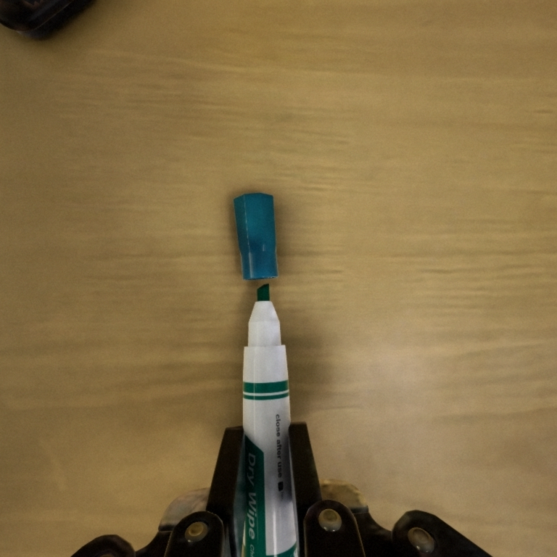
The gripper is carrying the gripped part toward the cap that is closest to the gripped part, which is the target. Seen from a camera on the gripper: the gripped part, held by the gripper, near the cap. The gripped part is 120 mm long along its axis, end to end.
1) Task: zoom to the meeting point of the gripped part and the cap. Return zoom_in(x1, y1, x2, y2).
zoom_in(210, 240, 310, 340)
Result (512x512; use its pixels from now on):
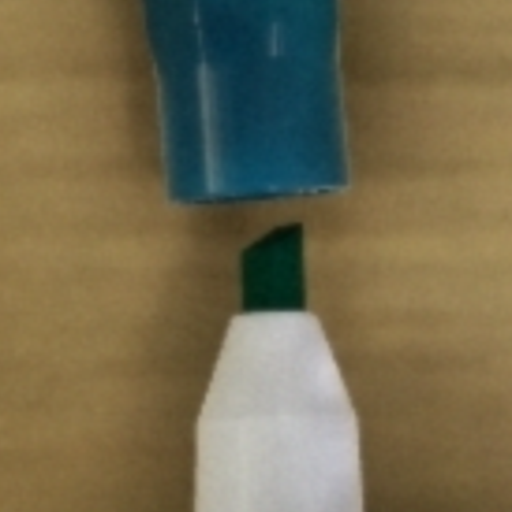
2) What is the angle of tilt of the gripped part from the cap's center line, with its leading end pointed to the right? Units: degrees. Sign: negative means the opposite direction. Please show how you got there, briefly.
Leading end at (278, 222)
20 mm back along its center line: (285, 480)
If it were straight, that would be at (301, 477)
The difference has a component of 15.6 px to the left
At about 13.09 px/mm, that's 15.6 / 13.09 = 1.2 mm
Its back end leans asin(1.2 / 20) = 3° that way, so its leading end points to the right
So: 3
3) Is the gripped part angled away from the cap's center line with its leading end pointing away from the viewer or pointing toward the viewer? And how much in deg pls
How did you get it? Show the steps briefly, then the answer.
If it were straight, the gripped part would be seen about 89° from end-on
It's seen about 80° from end-on
Its back end leans 89 - 80 = 9° toward the viewer, so its leading end points away from the viewer
So: 9° away
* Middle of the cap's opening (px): (259, 197)
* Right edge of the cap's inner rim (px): (341, 189)
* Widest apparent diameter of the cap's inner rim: 163 px
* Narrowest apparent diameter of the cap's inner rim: 6 px
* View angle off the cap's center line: 88°
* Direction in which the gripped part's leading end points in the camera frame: [-0.04, -0.98, 0.20]
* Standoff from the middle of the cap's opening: 2.2 mm
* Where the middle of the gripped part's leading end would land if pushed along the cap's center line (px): (276, 194)
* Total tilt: 10°
